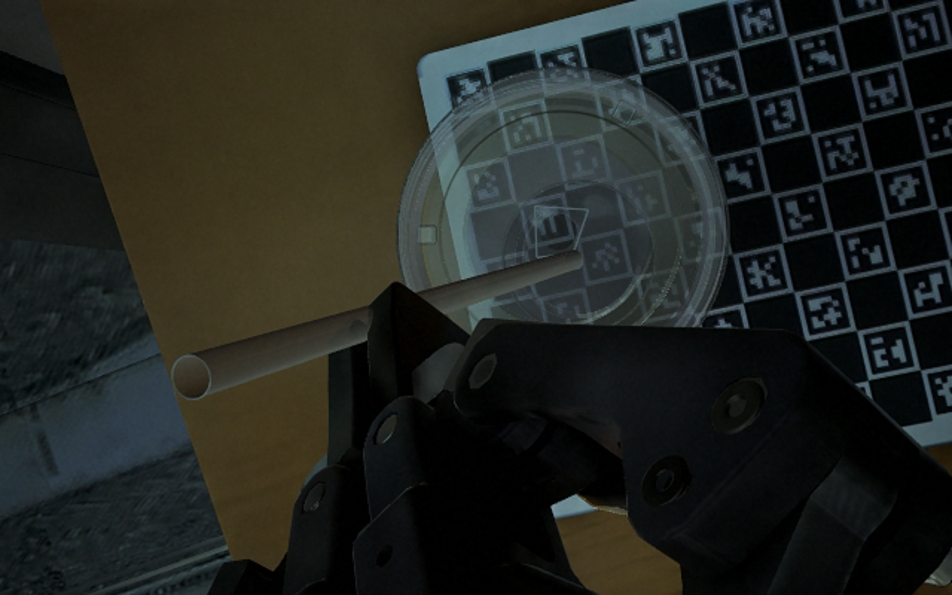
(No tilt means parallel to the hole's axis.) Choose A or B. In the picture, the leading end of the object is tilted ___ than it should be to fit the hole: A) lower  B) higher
B
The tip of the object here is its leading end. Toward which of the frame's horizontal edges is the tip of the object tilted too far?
Toward the top edge
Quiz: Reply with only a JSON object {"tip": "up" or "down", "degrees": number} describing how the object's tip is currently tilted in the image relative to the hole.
{"tip": "up", "degrees": 6}
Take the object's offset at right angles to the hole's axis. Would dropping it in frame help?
No
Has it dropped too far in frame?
Yes
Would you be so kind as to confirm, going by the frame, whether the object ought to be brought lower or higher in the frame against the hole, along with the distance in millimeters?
Higher, 10.3 mm
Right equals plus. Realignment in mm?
-5.2 mm
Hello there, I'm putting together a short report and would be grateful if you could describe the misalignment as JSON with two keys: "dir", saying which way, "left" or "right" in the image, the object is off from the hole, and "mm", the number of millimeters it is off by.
{"dir": "right", "mm": 5.2}
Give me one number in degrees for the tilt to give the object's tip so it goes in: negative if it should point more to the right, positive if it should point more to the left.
+10°
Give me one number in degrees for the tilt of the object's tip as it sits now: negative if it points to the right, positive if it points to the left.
-10°
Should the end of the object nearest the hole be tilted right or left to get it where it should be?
left
